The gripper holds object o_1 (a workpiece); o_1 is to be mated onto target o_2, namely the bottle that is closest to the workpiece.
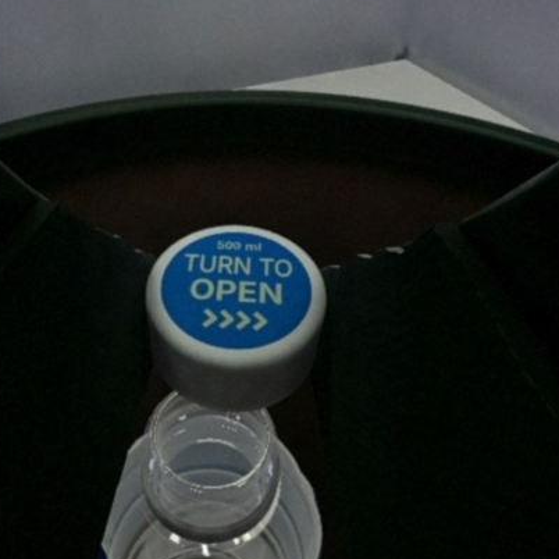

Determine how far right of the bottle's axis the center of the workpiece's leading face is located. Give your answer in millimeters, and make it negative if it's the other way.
3.1
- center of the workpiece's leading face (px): (233,335)
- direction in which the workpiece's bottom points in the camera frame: [-0.02, 0.63, 0.78]
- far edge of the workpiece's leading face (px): (236,273)
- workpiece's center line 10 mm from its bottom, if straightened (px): (236,299)
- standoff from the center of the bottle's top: 17.5 mm
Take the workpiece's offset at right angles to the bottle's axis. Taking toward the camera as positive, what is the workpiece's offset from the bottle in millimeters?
-10.2 mm
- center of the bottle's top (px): (212,430)
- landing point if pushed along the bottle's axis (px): (229,387)
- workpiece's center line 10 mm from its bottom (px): (235,303)
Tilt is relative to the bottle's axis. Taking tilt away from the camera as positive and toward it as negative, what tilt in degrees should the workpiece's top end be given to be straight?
+5°
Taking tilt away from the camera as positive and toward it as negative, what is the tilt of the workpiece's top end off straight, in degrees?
-5°
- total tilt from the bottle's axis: 5 deg
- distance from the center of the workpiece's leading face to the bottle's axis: 10.7 mm
